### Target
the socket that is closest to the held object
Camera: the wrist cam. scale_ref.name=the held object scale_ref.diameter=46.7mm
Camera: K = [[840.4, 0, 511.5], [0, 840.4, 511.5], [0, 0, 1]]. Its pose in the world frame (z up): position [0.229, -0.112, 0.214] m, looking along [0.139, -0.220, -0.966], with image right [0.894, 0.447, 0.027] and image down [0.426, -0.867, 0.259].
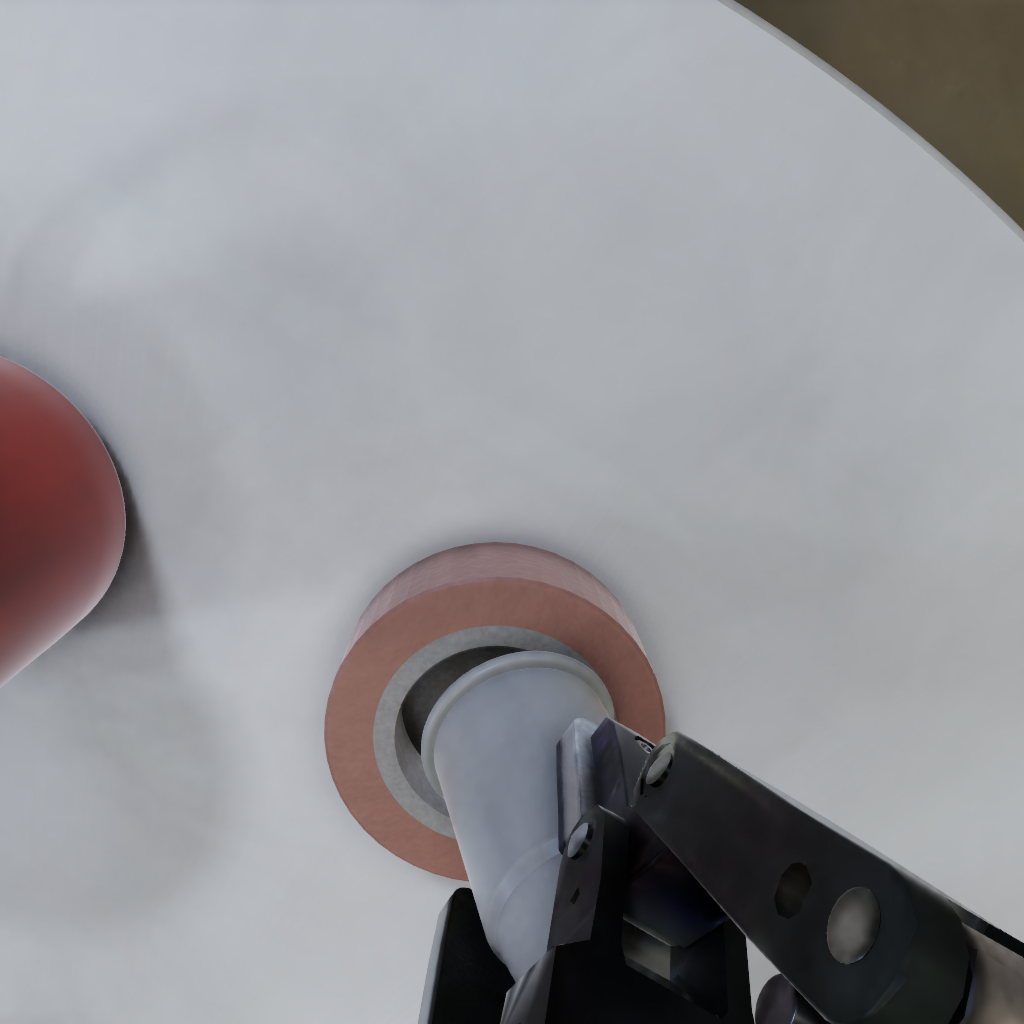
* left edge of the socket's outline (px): [394, 743]
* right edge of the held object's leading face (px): [609, 712]
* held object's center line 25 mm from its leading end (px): [547, 805]
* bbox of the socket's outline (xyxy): [395, 646, 596, 826]
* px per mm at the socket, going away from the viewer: 3.6
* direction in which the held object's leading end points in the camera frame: [-0.25, -0.40, 0.88]
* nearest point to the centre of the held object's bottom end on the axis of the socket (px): [496, 754]
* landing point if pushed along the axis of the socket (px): [516, 716]
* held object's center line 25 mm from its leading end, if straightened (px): [521, 791]

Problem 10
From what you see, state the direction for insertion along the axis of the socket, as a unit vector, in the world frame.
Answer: [0.00, 0.00, -1.00]

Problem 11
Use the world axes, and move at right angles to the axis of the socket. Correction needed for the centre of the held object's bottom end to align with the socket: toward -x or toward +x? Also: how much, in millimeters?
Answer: -x, 2 mm

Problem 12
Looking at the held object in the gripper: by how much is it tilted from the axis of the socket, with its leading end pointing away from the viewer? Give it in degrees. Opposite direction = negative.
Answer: -10.0

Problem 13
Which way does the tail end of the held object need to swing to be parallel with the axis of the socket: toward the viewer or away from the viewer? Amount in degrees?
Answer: toward, 10.0°

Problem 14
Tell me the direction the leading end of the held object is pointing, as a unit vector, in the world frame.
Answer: [-0.27, 0.05, -0.96]

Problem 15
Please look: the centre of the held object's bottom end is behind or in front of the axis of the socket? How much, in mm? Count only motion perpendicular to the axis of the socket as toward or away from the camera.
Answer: in front, 6 mm

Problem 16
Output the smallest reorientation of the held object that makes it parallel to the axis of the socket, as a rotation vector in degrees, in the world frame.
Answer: [-3, -16, 0]

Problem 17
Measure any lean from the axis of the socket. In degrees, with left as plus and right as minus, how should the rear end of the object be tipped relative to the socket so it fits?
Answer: +12.6°

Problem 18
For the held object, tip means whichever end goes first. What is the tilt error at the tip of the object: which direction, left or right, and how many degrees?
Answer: Left, 12.6°
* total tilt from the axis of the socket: 16.1°
